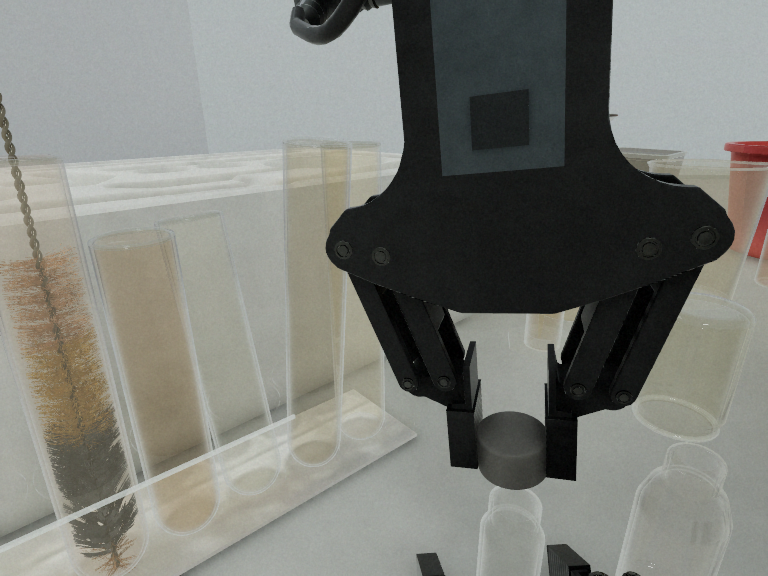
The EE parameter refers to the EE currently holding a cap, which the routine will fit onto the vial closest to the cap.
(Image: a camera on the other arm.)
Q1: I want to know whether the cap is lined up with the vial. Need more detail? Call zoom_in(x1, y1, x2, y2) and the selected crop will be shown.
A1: zoom_in(430, 410, 580, 560)
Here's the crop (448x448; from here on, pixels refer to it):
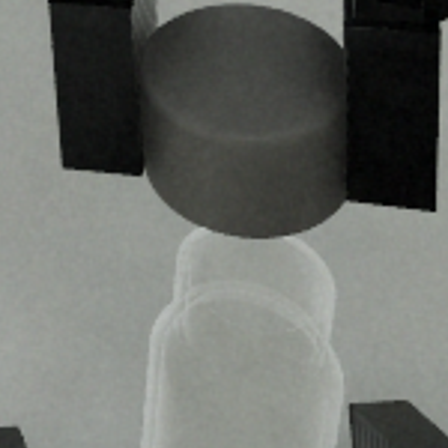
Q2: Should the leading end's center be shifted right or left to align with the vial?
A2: Right
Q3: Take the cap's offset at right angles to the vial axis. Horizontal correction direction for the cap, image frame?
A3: right
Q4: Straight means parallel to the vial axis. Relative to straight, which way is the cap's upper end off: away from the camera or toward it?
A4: Its upper end is off toward the camera.
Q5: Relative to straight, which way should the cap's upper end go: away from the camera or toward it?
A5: Its upper end should go away from the camera.
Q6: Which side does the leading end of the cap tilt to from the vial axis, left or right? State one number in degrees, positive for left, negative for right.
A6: -5.4
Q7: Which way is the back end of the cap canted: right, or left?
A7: It's canted left.
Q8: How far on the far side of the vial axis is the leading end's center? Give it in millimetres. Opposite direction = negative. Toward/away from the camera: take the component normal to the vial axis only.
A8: -3
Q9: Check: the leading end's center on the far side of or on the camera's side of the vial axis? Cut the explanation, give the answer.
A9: Camera's side
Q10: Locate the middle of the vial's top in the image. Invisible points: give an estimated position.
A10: (255, 265)
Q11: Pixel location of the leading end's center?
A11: (246, 164)
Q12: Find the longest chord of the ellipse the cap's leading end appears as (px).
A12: 213 px
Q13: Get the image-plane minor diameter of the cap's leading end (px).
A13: 146 px
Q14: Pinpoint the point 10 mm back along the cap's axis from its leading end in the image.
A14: (244, 83)
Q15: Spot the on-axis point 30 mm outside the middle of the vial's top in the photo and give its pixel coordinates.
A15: (281, 26)
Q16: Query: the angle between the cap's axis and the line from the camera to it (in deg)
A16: 47.4°
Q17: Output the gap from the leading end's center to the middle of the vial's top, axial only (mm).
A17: 16 mm
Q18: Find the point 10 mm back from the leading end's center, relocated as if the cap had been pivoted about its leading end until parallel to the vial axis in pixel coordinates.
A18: (255, 81)
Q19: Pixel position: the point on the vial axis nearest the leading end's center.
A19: (268, 145)
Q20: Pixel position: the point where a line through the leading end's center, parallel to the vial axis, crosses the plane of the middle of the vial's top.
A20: (234, 285)
